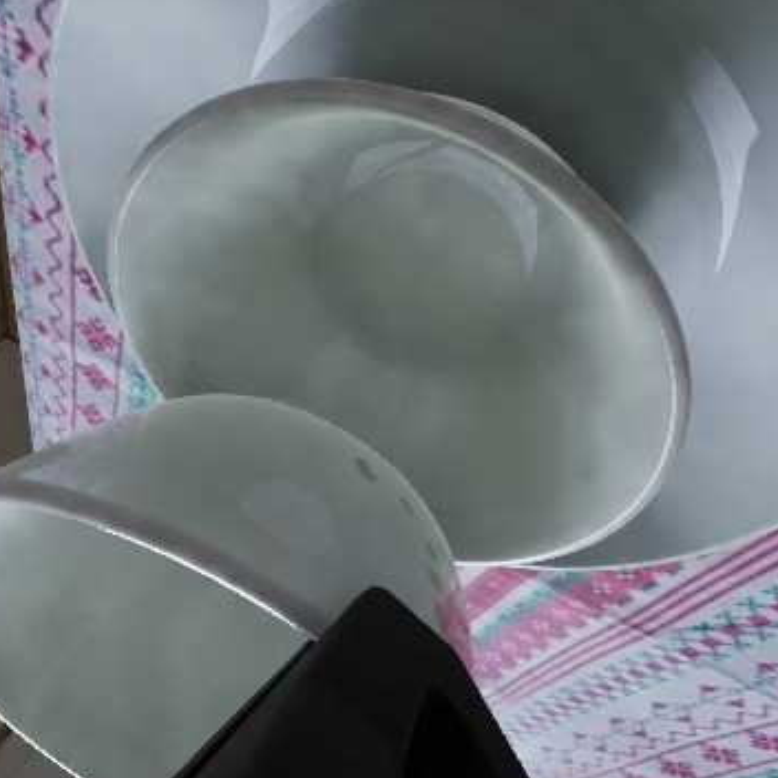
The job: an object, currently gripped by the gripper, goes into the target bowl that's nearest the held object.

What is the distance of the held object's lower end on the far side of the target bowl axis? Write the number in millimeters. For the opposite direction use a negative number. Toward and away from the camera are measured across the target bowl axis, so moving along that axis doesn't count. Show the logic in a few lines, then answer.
Leading end at (301, 495), target bowl at (357, 384)
Gap along the axis ≈ 5.7 mm
Pushed straight in, it lands at (312, 476)
Its miss has a component of 101.4 px to the far side
Scale that way ≈ 3.01 px/mm
Offset = 101.4 / 3.01 = 33.7 mm
So: 33.7
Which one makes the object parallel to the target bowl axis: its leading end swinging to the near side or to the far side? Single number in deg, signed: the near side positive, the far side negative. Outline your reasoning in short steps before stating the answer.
If it were straight, the object would be seen about 58° from end-on
It's seen about 53° from end-on
Its rear end leans 58 - 53 = 5° to the near side, so its leading end points to the far side
So: 5
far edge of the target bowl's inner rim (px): (288, 509)
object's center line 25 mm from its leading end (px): (249, 589)
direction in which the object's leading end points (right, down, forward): [0.37, -0.58, 0.72]
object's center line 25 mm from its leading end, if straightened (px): (247, 594)
